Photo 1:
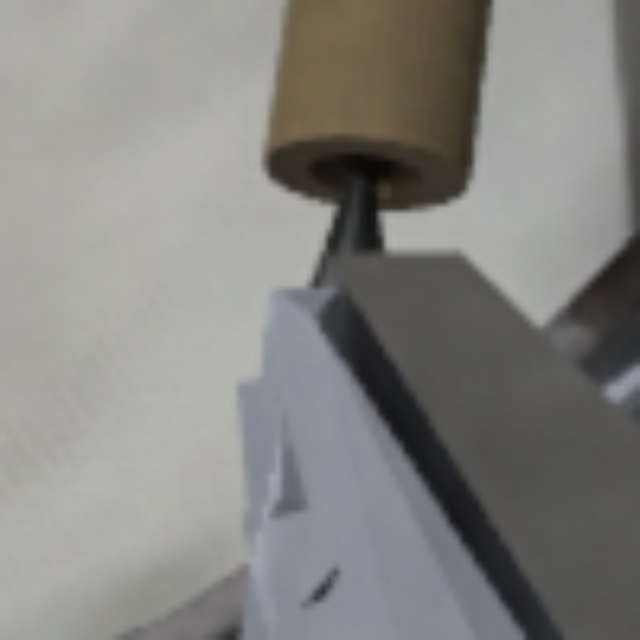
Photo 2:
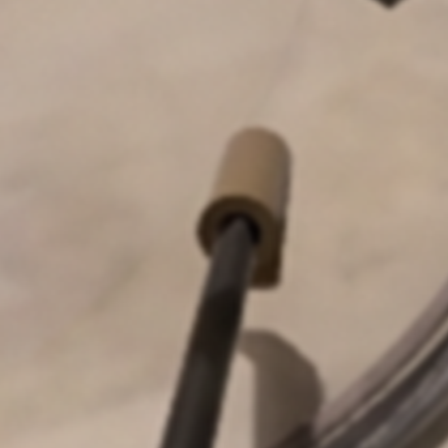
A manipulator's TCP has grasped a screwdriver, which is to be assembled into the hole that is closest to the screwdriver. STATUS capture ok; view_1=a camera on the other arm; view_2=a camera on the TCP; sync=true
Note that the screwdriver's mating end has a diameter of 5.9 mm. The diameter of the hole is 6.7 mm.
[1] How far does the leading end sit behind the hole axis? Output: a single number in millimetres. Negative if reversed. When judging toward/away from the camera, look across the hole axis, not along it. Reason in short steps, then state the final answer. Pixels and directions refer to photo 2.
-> Photo 2: leading end at (241, 224), hole at (237, 233)
Photo 1: leading end at (361, 179), hole at (364, 175)
Let g be the gap along the axis, d the offset away from photo 2's camera, and s the offset to the right in photo 2
s ≈ 0.1 mm
In photo 2 it looks -1.5 mm out along the axis: 0.33 g + 0.94 d = -1.5
In photo 1 it looks 0.3 mm out along the axis: 0.93 g + 0.36 d - 0.05 s = 0.3
Solving: g = 1.1 mm, d = -2.0 mm
So: -2.0
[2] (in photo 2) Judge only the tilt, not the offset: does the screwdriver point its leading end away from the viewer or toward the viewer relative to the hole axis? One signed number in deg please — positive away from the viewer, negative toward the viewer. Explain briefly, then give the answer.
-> If it were straight, the screwdriver would be seen about 19° from end-on
It's seen about 28° from end-on
Its tail end leans 28 - 19 = 9° away from the viewer, so its leading end points toward the viewer
So: -9
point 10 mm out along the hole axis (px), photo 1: (344, 331)
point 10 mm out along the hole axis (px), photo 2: (232, 256)
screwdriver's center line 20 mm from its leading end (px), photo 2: (224, 290)
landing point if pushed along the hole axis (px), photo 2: (241, 221)
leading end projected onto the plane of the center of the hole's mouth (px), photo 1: (363, 163)
